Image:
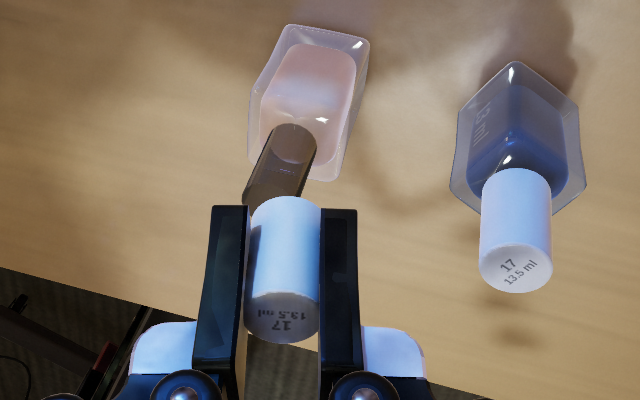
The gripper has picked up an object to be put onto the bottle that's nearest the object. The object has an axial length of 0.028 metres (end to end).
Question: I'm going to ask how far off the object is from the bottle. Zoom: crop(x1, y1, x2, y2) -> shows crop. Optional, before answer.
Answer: crop(220, 170, 450, 400)
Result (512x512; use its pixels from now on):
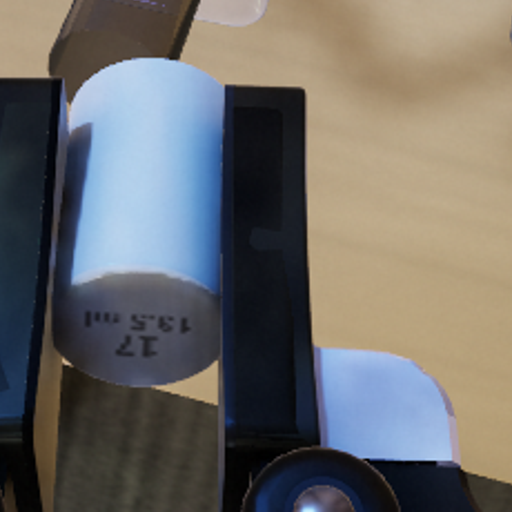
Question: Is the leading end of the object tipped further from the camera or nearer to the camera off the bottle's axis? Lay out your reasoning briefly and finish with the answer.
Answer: If it were straight, the object would be seen about 45° from end-on
It's seen about 42° from end-on
Its back end leans 45 - 42 = 3° nearer to the camera, so its leading end points further from the camera
So: further
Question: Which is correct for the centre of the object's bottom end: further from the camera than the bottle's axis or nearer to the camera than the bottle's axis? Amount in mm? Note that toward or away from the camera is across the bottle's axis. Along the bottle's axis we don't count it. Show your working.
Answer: Leading end at (154, 122), bottle at (107, 77)
Gap along the axis ≈ 8.1 mm
Pushed straight on, it lands at (173, 70)
Its miss has a component of 29.5 px nearer to the camera
Scale that way ≈ 6.9 px/mm
Offset = 29.5 / 6.9 = 4.3 mm
So: nearer, 4.3 mm
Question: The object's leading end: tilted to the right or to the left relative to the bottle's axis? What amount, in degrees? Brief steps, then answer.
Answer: Leading end at (154, 122)
20 mm back along its center line: (142, 268)
If it were straight, that would be at (102, 265)
The difference has a component of 38.2 px to the right
At about 10.88 px/mm, that's 38.2 / 10.88 = 3.5 mm
Its back end leans asin(3.5 / 20) = 10° that way, so its leading end points to the left
So: left, 10 degrees
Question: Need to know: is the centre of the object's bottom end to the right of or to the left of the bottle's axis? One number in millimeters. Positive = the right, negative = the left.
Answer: +6.3
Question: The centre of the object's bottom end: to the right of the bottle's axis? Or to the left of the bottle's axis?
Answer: right
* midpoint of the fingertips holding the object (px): (145, 144)
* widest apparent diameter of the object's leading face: 170 px
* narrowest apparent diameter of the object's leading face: 125 px
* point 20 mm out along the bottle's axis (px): (53, 208)
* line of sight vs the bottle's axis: 44 degrees
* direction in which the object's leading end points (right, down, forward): [0.02, -0.65, 0.76]
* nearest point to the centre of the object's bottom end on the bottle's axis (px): (86, 127)
